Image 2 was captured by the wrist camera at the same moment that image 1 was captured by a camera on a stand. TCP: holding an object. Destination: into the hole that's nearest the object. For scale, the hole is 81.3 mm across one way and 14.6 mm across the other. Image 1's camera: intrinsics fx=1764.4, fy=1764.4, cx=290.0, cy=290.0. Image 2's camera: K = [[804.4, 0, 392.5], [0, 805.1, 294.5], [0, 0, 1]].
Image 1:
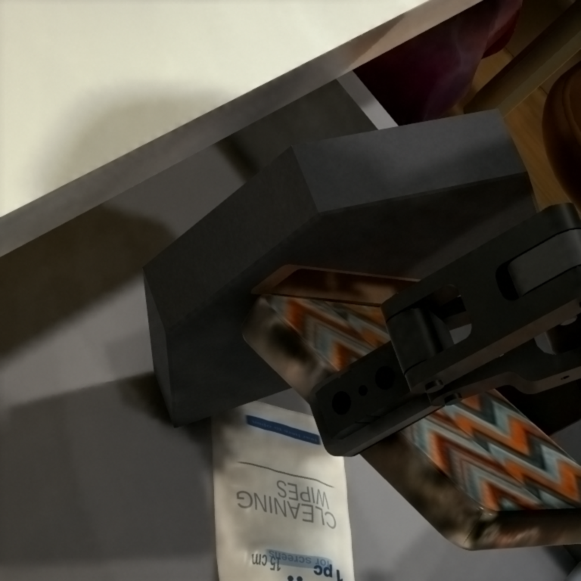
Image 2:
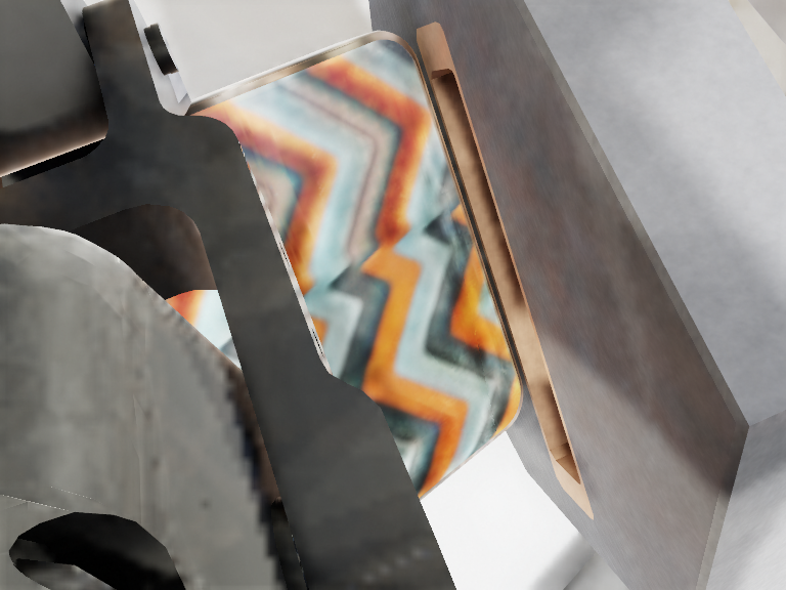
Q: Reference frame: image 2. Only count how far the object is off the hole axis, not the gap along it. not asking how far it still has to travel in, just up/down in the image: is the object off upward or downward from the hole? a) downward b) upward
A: b
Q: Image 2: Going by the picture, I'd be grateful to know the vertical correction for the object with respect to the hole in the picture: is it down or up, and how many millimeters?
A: Down, 13.7 mm
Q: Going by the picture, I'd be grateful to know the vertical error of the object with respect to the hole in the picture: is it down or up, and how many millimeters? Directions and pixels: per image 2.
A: Up, 13.7 mm
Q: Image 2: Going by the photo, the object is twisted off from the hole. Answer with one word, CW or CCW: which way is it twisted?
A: CW
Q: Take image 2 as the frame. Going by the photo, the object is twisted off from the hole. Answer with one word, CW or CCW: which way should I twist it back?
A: CCW
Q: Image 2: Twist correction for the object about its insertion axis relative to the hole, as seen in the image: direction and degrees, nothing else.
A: counterclockwise 2.2°
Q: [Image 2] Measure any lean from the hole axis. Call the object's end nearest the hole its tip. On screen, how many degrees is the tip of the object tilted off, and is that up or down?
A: 8.6°, up
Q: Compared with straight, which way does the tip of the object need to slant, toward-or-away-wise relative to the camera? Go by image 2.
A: Toward the camera
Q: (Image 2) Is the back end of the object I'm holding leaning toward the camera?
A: Yes.
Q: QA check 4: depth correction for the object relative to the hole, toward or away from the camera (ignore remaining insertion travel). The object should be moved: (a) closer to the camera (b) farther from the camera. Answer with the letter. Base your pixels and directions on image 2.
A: a
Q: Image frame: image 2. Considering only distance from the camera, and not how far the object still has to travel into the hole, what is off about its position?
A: It is too far from the camera
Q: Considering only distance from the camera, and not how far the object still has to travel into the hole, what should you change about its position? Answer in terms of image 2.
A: Move it closer to the camera
